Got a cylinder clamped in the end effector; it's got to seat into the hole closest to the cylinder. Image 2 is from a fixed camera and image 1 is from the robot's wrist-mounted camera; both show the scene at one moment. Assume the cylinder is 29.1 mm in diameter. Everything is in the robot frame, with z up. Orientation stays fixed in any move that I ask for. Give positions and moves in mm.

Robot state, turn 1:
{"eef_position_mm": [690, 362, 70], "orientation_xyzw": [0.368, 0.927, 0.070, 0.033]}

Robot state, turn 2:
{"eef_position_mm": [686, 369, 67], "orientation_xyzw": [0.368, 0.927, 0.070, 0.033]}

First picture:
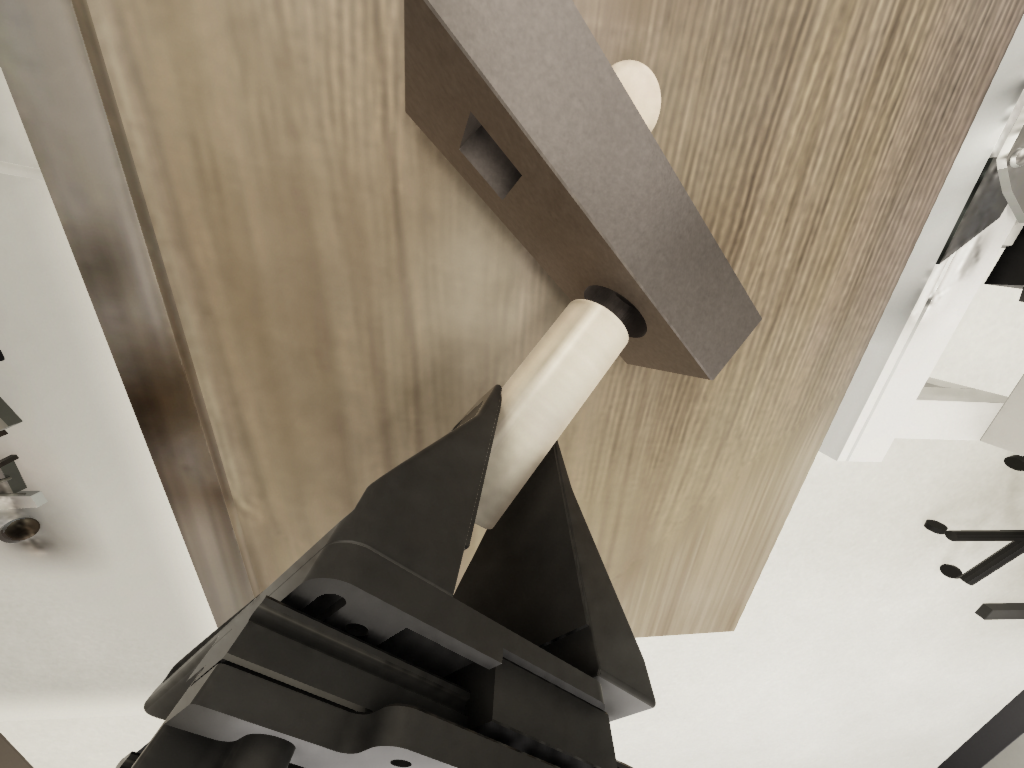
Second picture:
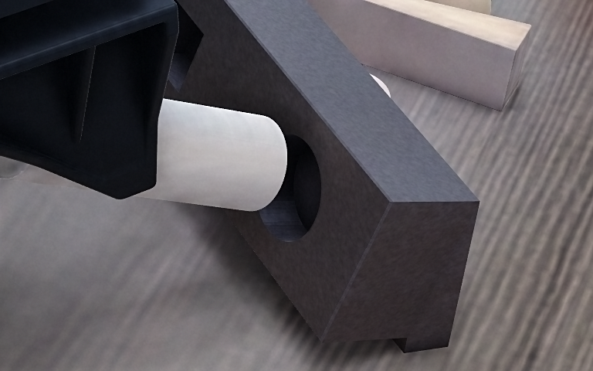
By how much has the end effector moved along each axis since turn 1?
[-4, 7, -3]
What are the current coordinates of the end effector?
[686, 369, 67]
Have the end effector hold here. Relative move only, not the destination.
[0, 0, 0]
